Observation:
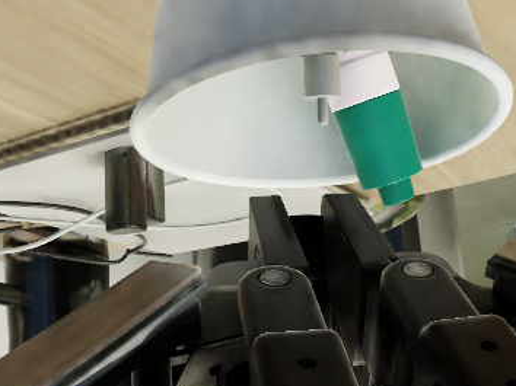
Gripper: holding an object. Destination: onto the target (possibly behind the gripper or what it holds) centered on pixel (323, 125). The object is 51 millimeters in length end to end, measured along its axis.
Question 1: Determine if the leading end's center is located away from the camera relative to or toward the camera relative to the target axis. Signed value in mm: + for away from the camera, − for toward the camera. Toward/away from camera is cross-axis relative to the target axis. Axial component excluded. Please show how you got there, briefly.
Leading end at [298, 220], target at [323, 125]
Gap along the axis ≈ 23.0 mm
Pushed straight on, it lands at [289, 124]
Its miss has a component of 4.8 px toward the camera
Scale that way ≈ 1.48 px/mm
Offset = 4.8 / 1.48 = 3.2 mm
Answer: -3.2
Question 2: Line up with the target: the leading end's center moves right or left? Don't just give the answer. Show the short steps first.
Leading end at [298, 220], target at [323, 125]
Gap along the axis ≈ 23.0 mm
Pushed straight on, it lands at [289, 124]
Its miss has a component of 33.9 px left
Scale that way ≈ 4.25 px/mm
Offset = 33.9 / 4.25 = 8.0 mm
Answer: Right
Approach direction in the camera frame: [-0.03, -0.93, 0.37]
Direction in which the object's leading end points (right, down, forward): [-0.02, -0.94, 0.34]
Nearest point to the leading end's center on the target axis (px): [334, 219]
